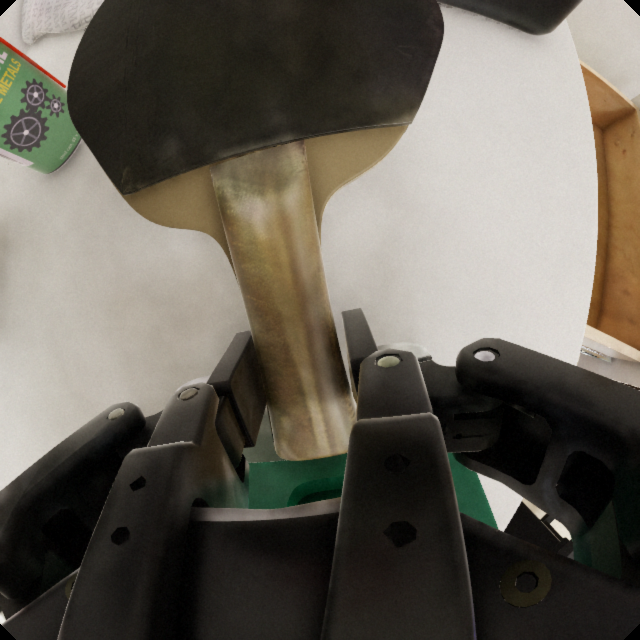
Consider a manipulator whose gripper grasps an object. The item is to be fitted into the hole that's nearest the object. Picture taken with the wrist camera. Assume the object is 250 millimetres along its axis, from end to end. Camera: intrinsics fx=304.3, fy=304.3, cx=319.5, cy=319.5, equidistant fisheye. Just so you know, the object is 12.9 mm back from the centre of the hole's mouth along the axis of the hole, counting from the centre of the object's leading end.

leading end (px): (319, 443)
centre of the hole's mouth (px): (333, 504)
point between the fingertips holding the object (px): (304, 346)
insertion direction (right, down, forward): [0.14, 0.84, 0.53]
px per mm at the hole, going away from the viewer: 2.4
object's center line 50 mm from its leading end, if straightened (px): (291, 331)
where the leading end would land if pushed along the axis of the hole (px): (323, 460)

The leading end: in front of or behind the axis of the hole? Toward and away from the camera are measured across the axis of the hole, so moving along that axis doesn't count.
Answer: behind

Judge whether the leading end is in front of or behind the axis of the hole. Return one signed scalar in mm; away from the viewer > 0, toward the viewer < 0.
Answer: 20

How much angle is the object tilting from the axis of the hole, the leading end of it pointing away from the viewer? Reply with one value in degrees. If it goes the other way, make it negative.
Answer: -19.2

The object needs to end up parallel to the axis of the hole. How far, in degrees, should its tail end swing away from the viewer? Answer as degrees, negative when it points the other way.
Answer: -19.2
